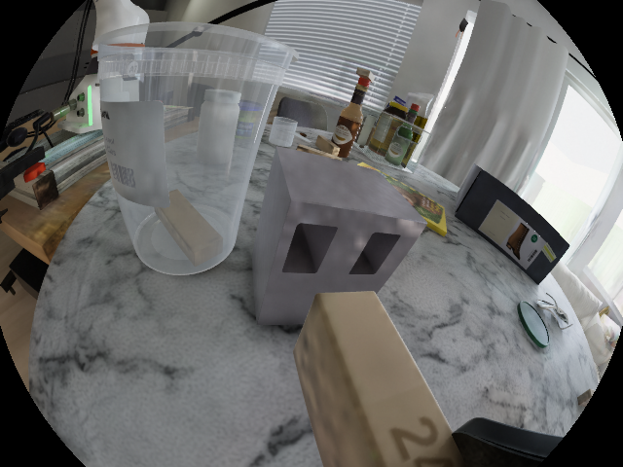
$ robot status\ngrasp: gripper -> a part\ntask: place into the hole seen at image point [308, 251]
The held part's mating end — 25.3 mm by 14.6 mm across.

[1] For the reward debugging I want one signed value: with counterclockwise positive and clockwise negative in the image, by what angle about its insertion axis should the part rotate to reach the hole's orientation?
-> -2°
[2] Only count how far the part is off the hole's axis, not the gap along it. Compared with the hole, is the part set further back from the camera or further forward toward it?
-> Further forward
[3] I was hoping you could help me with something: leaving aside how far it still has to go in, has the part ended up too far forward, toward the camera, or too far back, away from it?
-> forward
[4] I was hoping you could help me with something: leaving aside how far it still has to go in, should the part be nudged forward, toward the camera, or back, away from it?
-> back
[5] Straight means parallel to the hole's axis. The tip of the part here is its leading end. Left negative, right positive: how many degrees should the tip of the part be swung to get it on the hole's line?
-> 2°
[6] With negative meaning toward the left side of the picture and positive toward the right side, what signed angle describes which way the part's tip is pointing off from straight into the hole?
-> -2°
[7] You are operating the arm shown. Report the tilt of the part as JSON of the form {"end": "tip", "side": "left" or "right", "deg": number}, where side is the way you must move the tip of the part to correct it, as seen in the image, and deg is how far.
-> {"end": "tip", "side": "right", "deg": 2}
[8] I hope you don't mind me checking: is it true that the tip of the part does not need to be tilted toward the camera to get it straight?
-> No
